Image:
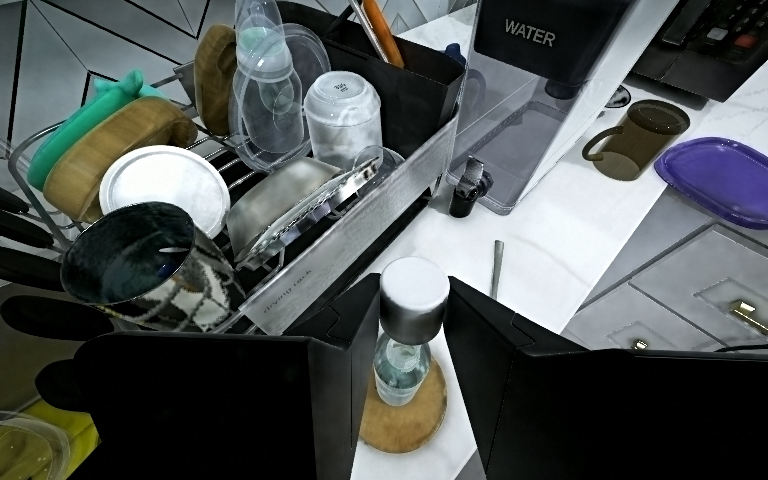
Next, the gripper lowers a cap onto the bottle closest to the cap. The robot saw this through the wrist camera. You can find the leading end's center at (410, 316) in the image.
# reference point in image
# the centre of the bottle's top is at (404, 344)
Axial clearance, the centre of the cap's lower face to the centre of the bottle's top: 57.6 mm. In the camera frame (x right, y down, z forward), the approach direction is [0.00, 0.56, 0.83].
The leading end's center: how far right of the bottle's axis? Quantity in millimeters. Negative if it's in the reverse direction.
-1.6
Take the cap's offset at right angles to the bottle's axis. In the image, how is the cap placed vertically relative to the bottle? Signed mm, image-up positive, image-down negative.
-4.6 mm
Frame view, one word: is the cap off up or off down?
down
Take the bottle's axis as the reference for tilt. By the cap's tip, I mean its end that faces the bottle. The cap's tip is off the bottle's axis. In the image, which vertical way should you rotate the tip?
Up
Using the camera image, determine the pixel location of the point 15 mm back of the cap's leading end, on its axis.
(413, 291)
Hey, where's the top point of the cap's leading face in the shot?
(408, 291)
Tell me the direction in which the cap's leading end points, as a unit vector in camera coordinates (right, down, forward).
[0.00, 0.75, 0.67]
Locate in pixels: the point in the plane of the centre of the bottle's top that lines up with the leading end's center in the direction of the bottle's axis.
(402, 353)
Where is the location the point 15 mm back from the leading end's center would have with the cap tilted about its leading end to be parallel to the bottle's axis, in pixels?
(413, 301)
